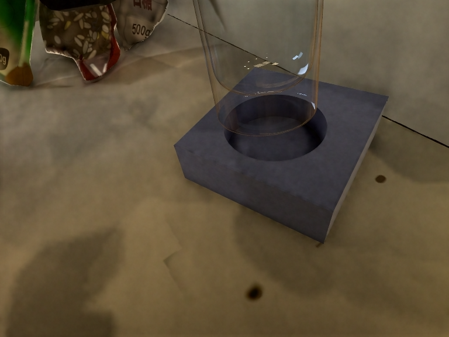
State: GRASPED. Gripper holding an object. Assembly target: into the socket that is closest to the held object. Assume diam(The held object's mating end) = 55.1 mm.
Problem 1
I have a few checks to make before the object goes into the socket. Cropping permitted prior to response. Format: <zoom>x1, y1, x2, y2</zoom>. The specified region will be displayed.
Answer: <zoom>120, 0, 390, 270</zoom>
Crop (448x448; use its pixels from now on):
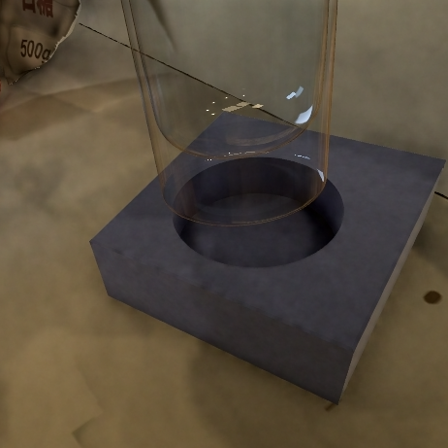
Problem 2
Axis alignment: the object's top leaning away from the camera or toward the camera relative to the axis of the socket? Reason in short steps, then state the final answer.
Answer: If it were straight, the object would be seen about 53° from end-on
It's seen about 63° from end-on
Its top leans 63 - 53 = 10° away from the camera, so its leading end points toward the camera
Answer: away
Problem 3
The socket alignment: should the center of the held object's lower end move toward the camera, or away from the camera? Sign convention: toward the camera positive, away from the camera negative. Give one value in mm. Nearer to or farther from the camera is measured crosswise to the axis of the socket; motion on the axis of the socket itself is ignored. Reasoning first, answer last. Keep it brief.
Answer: Leading end at [242, 186], socket at [255, 205]
Gap along the axis ≈ 5.5 mm
Pushed straight in, it lands at [242, 199]
Its miss has a component of 7.2 px away from the camera
Scale that way ≈ 1.86 px/mm
Offset = 7.2 / 1.86 = 3.9 mm
Answer: 3.9
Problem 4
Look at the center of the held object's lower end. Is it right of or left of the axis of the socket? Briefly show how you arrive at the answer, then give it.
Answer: Leading end at [242, 186], socket at [255, 205]
Gap along the axis ≈ 5.5 mm
Pushed straight in, it lands at [242, 199]
Its miss has a component of 13.1 px left
Scale that way ≈ 2.93 px/mm
Offset = 13.1 / 2.93 = 4.5 mm
Answer: left
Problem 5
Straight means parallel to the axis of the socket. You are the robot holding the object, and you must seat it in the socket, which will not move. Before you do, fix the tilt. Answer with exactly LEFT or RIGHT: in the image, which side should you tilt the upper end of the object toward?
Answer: RIGHT
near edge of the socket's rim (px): [256, 267]
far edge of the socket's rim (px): [254, 157]
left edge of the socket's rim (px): [172, 207]
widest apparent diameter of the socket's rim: 172 px
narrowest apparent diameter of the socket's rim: 110 px
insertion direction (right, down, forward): [0.12, 0.66, 0.74]
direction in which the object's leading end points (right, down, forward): [0.16, 0.79, 0.60]
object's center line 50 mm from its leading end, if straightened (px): [240, 31]
